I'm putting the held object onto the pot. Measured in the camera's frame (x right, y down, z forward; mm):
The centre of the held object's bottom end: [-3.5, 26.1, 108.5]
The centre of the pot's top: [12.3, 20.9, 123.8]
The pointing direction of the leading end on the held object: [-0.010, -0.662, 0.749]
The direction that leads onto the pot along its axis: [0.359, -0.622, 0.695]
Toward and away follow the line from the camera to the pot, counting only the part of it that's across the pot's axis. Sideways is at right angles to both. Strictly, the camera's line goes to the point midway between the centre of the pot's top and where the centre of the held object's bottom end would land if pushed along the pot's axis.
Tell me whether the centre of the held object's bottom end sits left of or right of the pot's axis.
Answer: Left
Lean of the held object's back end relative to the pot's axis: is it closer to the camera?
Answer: Yes
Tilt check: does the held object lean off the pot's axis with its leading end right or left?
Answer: Left
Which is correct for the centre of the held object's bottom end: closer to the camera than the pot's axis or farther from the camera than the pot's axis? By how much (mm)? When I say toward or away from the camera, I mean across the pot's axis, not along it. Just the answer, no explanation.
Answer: Closer, 4 mm
